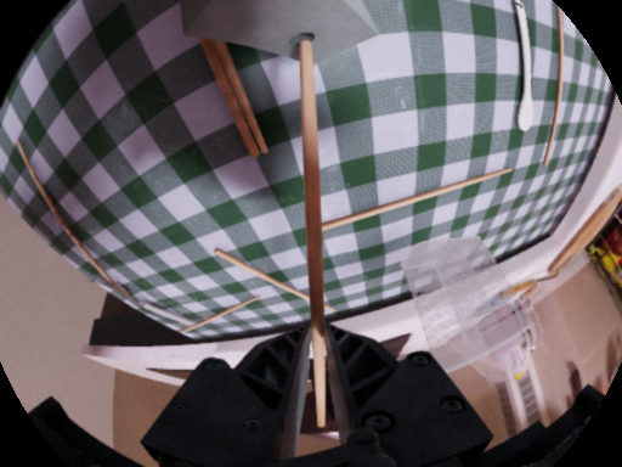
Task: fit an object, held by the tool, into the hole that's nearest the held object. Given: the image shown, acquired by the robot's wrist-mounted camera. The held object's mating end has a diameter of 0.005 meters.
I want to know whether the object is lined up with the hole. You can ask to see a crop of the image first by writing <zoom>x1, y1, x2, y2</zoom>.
<zoom>260, 0, 390, 130</zoom>
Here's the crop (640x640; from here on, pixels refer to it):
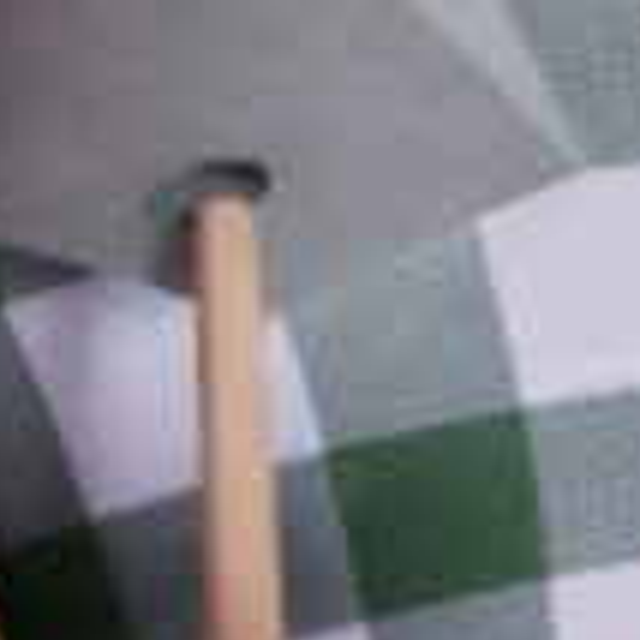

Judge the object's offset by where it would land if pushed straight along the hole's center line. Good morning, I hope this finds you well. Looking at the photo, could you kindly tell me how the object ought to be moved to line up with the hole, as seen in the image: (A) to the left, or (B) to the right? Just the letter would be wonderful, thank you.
A

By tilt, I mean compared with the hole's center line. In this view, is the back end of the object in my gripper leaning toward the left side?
Yes

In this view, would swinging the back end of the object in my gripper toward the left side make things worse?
Yes

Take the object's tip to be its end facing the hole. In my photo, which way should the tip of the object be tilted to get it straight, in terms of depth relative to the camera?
Away from the camera

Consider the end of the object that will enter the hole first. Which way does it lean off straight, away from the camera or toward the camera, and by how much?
Toward the camera, 4°

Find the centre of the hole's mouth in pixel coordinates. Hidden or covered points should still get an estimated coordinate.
x=206, y=195

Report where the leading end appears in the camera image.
x=223, y=204

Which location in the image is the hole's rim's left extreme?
x=144, y=215

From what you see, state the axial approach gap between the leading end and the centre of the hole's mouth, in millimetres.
2

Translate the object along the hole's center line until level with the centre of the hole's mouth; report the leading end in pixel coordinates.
x=214, y=180
